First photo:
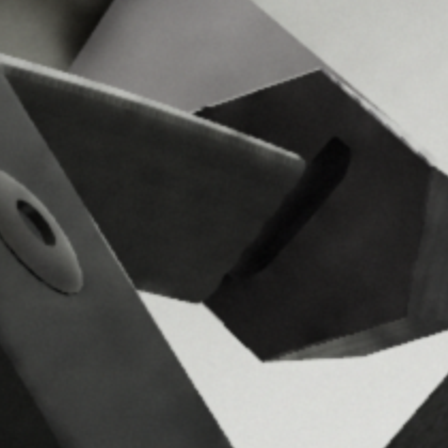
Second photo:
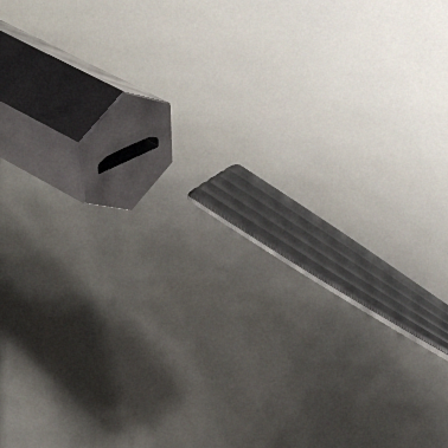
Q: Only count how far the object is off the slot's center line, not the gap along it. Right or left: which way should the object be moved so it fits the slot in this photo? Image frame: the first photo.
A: left

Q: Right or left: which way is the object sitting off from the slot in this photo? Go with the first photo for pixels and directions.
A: right

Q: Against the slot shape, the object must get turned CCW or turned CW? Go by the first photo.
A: CW

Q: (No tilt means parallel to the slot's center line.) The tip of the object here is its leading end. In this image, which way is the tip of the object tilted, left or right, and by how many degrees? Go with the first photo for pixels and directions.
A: Right, 10.9 degrees

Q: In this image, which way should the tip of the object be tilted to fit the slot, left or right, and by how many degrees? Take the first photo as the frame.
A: Left, 10.9 degrees

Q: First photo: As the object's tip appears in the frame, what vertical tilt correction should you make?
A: Tip tilted up

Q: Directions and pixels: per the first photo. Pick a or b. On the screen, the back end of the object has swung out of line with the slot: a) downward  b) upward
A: b

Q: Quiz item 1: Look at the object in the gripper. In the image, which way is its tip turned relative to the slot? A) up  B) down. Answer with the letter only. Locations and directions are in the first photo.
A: B

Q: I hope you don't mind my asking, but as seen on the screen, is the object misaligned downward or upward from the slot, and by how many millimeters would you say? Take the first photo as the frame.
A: Downward, 2.8 mm

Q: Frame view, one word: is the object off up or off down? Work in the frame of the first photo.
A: down
